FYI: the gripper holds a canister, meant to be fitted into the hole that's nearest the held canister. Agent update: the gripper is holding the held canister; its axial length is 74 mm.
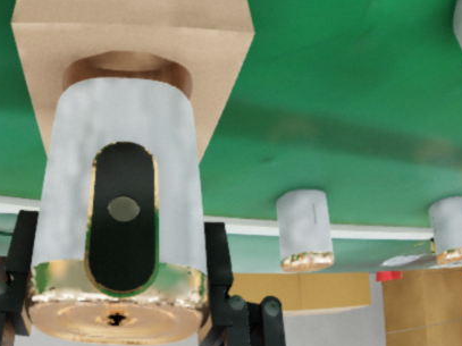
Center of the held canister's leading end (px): (123, 124)
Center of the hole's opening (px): (126, 95)
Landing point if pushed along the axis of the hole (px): (124, 85)
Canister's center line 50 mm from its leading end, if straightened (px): (119, 259)

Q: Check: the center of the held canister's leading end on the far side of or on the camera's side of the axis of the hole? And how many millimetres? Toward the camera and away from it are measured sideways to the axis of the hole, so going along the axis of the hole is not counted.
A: Camera's side, 7 mm

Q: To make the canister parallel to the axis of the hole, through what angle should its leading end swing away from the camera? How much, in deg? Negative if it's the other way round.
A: -11.4
